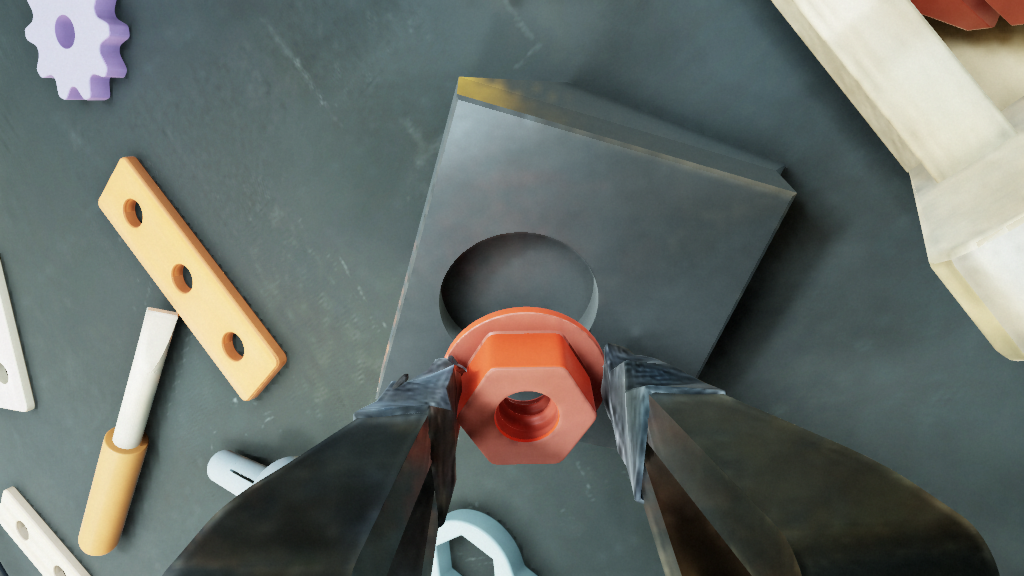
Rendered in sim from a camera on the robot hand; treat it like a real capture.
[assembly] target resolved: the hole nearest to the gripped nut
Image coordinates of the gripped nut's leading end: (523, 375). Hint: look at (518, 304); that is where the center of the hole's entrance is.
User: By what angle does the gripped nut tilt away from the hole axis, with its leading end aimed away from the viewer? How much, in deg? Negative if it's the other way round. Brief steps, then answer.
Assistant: If it were straight, the gripped nut would be seen about 37° from end-on
It's seen about 37° from end-on
Its tail end leans 37 - 37 = 0°
So: 0

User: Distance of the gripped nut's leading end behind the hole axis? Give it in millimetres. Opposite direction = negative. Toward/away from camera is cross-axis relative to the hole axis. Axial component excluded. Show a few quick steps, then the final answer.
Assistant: Leading end at (523, 375), hole at (518, 304)
Gap along the axis ≈ 24.5 mm
Pushed straight in, it lands at (518, 312)
Its miss has a component of 8.7 px away from the viewer
Scale that way ≈ 3.57 px/mm
Offset = 8.7 / 3.57 = 2.4 mm
So: 2.4

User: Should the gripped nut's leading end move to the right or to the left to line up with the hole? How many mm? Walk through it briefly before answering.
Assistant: Leading end at (523, 375), hole at (518, 304)
Gap along the axis ≈ 24.5 mm
Pushed straight in, it lands at (518, 312)
Its miss has a component of 0.8 px to the left
Scale that way ≈ 4.22 px/mm
Offset = 0.8 / 4.22 = 0.2 mm
So: Right, 0.2 mm
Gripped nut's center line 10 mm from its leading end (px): (526, 406)
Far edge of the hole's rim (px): (524, 367)
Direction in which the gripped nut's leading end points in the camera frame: [-0.03, -0.49, 0.87]
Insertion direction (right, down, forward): [-0.04, -0.51, 0.86]
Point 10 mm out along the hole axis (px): (520, 327)
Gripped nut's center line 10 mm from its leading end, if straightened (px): (526, 406)
